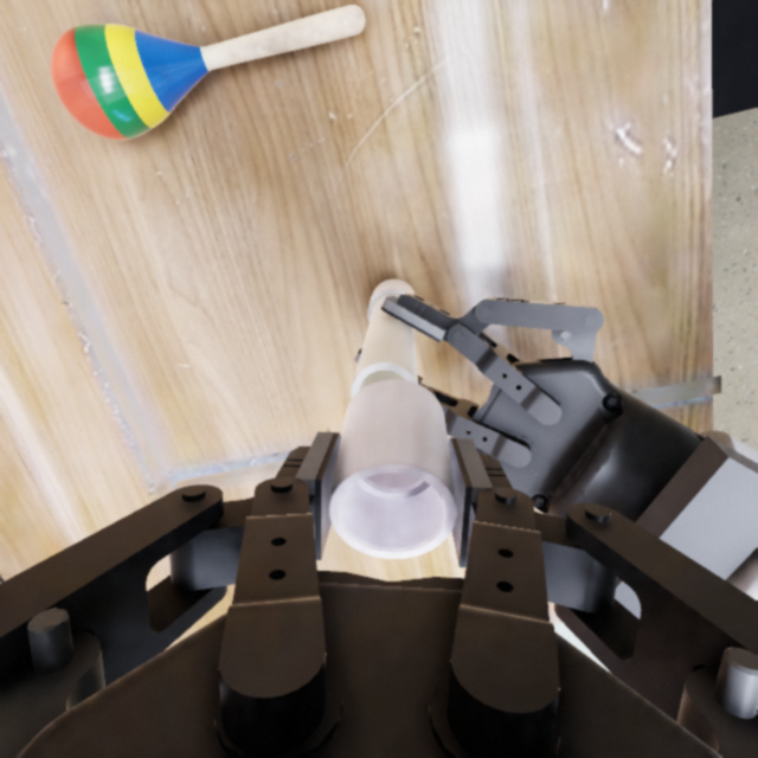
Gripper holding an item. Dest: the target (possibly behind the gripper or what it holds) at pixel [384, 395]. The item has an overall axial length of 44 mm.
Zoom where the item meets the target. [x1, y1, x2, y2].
[230, 270, 490, 530]
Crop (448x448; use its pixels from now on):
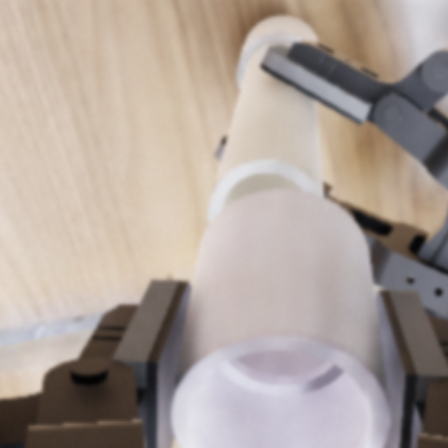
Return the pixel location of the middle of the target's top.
[266, 216]
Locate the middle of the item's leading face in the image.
[283, 262]
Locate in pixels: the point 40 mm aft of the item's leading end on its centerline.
[280, 405]
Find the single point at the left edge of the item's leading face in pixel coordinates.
[198, 256]
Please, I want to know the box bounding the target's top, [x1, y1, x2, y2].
[208, 161, 324, 268]
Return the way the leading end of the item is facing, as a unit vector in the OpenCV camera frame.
[0.04, -0.49, 0.87]
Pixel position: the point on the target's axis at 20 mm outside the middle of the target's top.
[262, 252]
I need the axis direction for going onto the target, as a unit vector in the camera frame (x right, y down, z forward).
[0.05, -0.34, 0.94]
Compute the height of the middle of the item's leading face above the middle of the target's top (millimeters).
28.0 mm
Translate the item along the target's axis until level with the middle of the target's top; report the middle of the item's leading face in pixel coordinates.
[286, 209]
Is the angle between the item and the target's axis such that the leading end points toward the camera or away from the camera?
toward
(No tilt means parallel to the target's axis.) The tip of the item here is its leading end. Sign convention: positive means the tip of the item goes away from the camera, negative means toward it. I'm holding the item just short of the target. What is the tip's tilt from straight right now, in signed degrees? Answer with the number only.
-9
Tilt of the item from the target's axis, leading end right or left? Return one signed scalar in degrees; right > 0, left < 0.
-1
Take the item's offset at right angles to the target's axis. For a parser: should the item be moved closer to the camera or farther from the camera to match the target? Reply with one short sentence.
It should be moved farther from the camera.
